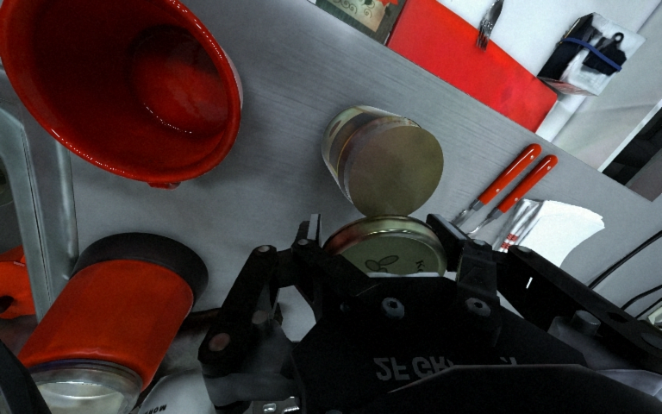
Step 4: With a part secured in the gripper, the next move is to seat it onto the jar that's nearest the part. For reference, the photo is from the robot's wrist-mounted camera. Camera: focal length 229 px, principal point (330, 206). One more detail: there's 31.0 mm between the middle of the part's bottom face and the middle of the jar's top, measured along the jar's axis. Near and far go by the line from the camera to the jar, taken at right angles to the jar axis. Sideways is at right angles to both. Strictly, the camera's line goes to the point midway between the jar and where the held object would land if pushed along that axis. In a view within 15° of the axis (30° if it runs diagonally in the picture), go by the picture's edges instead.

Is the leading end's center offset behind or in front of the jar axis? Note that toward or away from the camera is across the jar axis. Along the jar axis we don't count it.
Behind
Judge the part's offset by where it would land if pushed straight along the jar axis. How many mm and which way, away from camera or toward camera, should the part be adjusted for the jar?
19 mm toward the camera.
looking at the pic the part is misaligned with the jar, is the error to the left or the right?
to the left
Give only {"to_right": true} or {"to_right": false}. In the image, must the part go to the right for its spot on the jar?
{"to_right": true}
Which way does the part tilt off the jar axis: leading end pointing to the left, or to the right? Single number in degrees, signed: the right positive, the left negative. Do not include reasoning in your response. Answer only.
13.6
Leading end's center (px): (379, 260)
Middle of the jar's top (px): (397, 178)
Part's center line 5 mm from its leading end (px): (380, 267)
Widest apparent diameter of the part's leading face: 124 px
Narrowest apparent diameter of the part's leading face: 79 px
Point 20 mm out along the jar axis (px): (412, 191)
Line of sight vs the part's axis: 51.9°
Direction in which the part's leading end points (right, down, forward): [-0.02, -0.61, 0.79]
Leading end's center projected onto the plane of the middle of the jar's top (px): (362, 231)
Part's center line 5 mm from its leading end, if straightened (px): (382, 266)
